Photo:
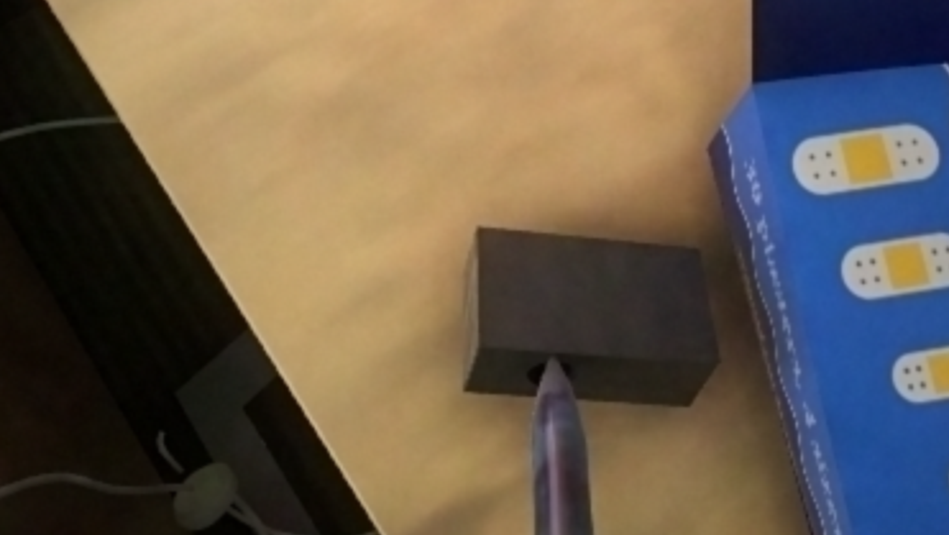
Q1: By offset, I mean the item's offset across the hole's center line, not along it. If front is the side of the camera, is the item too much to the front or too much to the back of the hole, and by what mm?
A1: Too much to the front, 7.0 mm.
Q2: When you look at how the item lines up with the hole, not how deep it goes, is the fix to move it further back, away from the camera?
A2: Yes
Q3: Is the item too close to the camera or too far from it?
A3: Too close
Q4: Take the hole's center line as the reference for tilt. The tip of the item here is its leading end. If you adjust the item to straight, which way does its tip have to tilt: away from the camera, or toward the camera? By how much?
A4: Toward the camera, 17 degrees
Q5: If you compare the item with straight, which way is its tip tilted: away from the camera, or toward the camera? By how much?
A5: Away from the camera, 17 degrees
